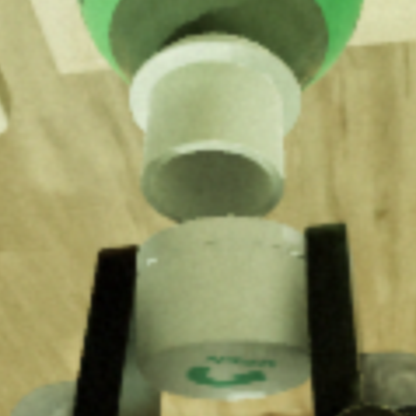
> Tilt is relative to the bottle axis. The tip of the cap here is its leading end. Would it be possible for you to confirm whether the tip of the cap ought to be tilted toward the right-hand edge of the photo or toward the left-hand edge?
It ought to be tilted toward the right-hand edge.
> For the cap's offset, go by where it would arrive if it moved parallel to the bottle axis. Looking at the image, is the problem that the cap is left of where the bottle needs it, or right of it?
It's right of it.
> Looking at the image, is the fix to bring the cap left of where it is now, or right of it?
The fix is to bring it left.
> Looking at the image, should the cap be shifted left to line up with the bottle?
Yes
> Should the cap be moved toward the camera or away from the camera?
toward the camera
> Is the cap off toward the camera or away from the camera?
away from the camera
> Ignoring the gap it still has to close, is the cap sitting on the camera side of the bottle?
No
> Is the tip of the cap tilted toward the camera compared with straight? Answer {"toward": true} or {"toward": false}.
{"toward": true}
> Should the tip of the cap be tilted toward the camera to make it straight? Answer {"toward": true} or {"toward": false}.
{"toward": false}
